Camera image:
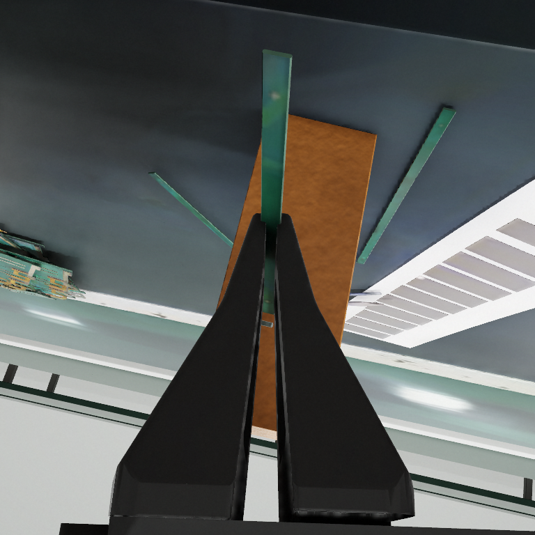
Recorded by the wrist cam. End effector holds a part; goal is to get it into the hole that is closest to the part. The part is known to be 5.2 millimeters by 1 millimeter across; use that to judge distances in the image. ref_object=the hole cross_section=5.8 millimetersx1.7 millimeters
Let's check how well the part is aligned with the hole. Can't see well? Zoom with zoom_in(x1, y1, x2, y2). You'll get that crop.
zoom_in(210, 260, 310, 360)
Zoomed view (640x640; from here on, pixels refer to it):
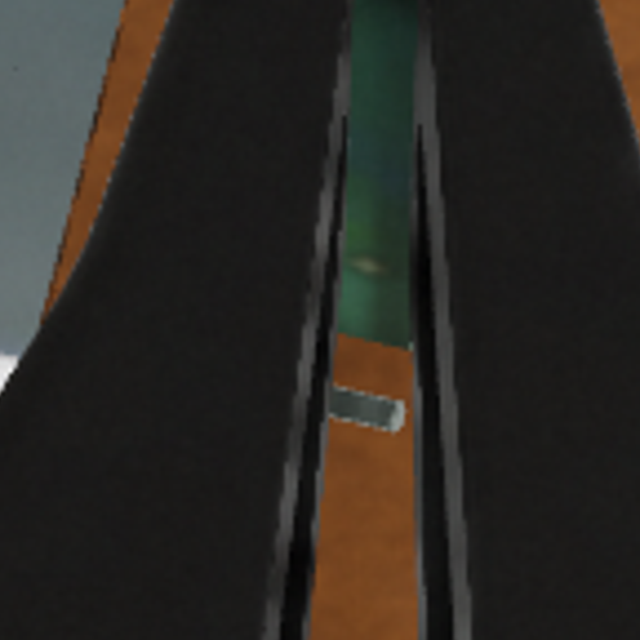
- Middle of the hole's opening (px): [349, 405]
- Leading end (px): [369, 332]
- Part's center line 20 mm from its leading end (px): [375, 167]
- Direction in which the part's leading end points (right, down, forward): [-0.01, 0.47, 0.88]
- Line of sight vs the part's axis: 24 deg
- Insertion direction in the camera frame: [-0.08, 0.34, 0.94]
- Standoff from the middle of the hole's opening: 16 mm
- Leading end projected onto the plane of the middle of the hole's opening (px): [347, 406]
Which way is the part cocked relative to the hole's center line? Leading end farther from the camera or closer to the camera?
Closer
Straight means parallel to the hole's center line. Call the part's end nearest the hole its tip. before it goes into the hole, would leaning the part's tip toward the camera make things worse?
yes
